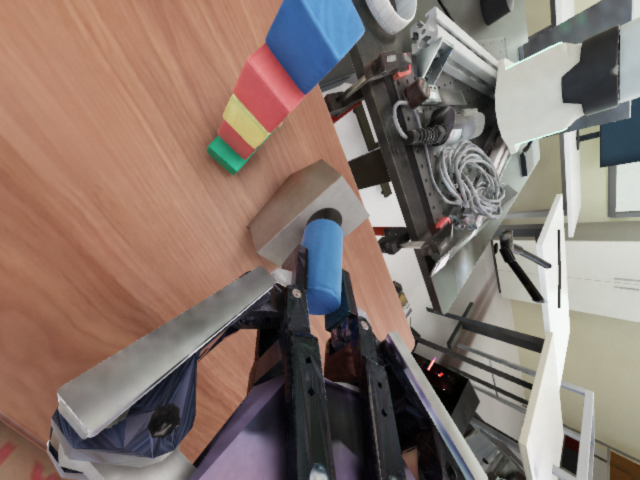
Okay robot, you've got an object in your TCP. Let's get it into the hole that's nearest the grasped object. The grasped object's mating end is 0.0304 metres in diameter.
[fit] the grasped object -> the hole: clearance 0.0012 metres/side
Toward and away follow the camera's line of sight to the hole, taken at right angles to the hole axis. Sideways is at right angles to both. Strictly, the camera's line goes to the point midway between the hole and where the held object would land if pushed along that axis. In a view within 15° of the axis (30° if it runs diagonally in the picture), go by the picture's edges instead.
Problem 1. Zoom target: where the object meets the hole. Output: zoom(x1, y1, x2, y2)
zoom(270, 150, 450, 330)
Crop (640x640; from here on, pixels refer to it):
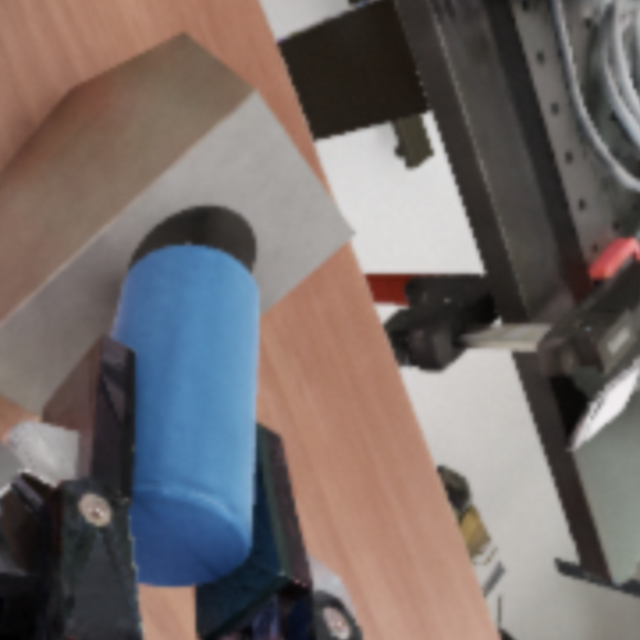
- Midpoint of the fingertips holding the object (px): (164, 416)
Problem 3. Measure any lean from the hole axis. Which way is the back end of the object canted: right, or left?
It's canted left.
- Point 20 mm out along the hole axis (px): (229, 318)
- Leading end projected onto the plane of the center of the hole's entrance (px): (172, 271)
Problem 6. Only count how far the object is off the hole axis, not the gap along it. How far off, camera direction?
2.9 mm too close to the camera.
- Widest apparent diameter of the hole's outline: 142 px
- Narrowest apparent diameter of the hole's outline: 105 px
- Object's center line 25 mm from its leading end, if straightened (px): (240, 369)
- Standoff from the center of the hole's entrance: 10.7 mm
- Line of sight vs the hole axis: 41°
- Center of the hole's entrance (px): (192, 268)
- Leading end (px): (190, 297)
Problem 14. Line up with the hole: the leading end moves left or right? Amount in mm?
4.2 mm right
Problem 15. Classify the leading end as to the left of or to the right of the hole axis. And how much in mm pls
4.2 mm left
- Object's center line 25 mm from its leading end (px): (180, 381)
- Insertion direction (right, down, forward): [-0.38, -0.58, 0.72]
